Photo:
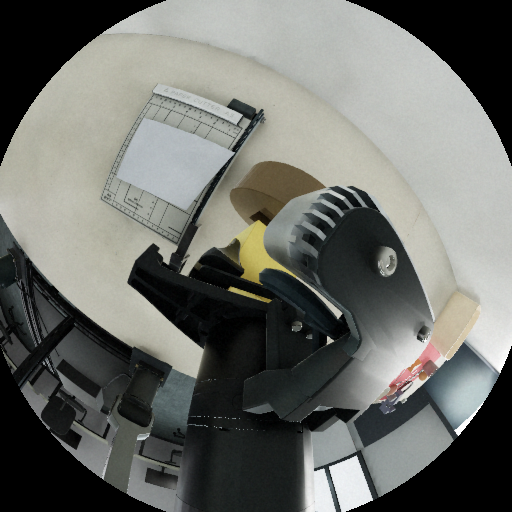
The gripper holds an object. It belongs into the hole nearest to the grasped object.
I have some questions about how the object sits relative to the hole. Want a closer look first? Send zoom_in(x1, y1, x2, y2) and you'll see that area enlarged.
zoom_in(200, 180, 320, 300)
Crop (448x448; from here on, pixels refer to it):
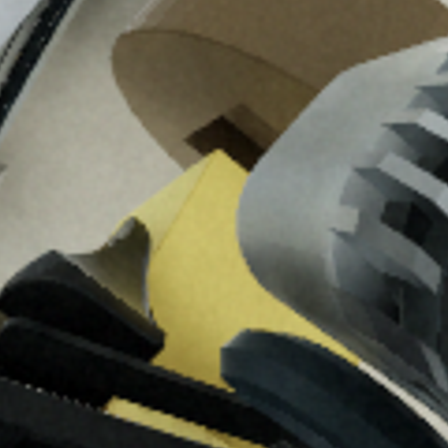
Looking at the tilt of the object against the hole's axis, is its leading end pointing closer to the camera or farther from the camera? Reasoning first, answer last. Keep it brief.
If it were straight, the object would be seen about 79° from end-on
It's seen about 59° from end-on
Its back end leans 79 - 59 = 20° closer to the camera, so its leading end points farther from the camera
=> Farther
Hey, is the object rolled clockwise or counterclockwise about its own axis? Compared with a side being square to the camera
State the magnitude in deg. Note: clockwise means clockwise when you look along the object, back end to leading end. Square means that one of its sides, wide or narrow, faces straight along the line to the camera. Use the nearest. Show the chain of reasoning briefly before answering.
Across its leading end, its midline runs from (162, 187) to (319, 311)
Square to the camera, that would run from (150, 205) to (339, 299)
So it's rolled about 22° clockwise
=> Clockwise, 22°
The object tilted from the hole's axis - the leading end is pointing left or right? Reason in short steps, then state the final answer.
Leading end at (245, 252)
50 mm back along its center line: (168, 403)
If it were straight, that would be at (142, 396)
The difference has a component of 24.7 px right
At about 3.75 px/mm, that's 24.7 / 3.75 = 6.6 mm
Its back end leans asin(6.6 / 50) = 8° that way, so its leading end points left
=> Left
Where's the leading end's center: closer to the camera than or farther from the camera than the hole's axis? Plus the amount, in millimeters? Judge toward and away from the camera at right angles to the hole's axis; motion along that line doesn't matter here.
Unclear from this view: somewhere between 6.0 mm closer and 10.0 mm farther. A closer look or another angle would help.
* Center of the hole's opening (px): (288, 190)
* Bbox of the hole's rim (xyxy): [182, 101, 415, 254]
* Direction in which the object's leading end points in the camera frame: [0.41, -0.79, 0.46]
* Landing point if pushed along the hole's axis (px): (288, 190)
